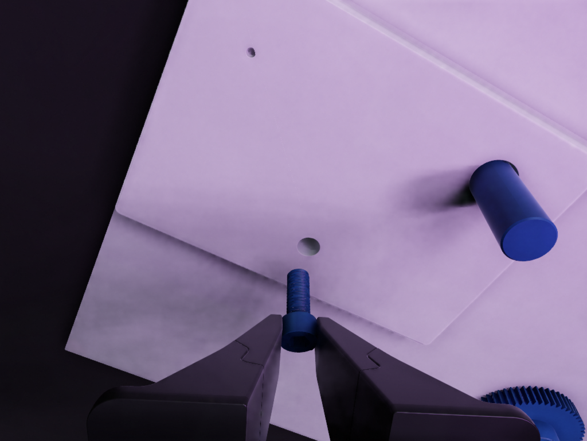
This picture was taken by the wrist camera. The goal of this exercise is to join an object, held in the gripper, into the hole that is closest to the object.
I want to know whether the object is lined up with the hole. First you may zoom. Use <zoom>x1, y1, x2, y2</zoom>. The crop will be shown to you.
<zoom>180, 160, 350, 330</zoom>
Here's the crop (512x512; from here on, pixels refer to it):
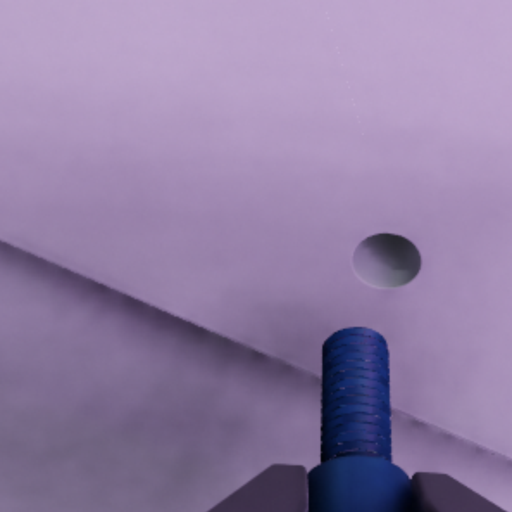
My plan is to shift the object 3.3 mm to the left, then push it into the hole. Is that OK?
Not yet. That move goes the wrong way. Tilt the object's tail end 4° to the left and 10° toward the viewer, pivoting on its leading end. Shift the object 3.3 mm to the right. Then slide it straight in.
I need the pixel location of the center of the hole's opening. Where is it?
(386, 261)
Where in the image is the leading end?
(355, 348)
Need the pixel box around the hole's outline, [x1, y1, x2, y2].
[353, 234, 419, 288]
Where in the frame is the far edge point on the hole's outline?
(384, 288)
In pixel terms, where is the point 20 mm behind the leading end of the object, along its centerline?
(358, 485)
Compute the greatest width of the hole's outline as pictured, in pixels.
67 px
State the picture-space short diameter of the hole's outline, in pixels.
54 px
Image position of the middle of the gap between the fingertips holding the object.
(367, 497)
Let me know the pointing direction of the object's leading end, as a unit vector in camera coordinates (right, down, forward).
[-0.01, -0.69, 0.73]
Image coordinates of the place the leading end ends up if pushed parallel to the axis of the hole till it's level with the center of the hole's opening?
(361, 262)
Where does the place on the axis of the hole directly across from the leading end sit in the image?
(381, 347)
